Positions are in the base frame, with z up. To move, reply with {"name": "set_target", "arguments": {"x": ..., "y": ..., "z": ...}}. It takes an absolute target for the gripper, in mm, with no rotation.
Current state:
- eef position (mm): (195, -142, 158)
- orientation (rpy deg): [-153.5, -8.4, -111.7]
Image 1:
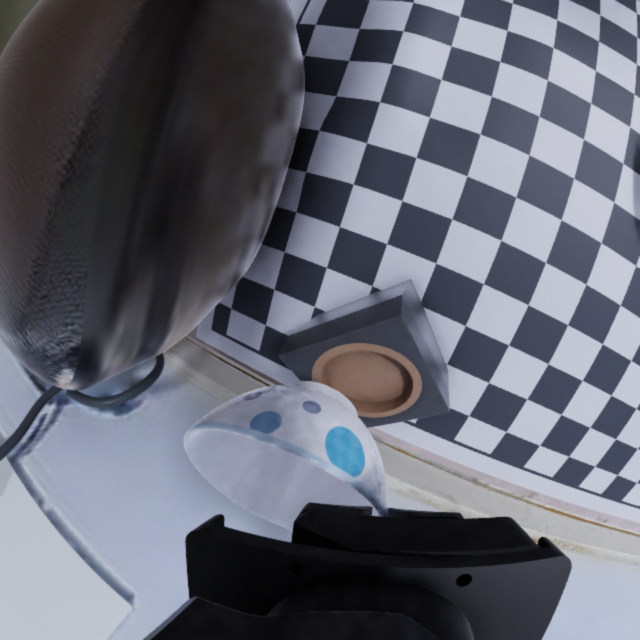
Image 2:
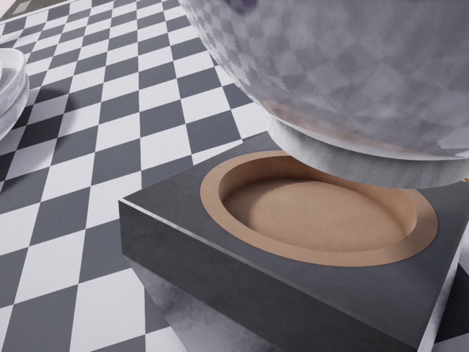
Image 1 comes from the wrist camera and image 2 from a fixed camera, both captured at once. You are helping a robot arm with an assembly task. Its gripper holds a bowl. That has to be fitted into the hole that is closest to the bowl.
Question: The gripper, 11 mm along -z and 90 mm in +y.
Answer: {"name": "set_target", "arguments": {"x": 195, "y": -52, "z": 147}}
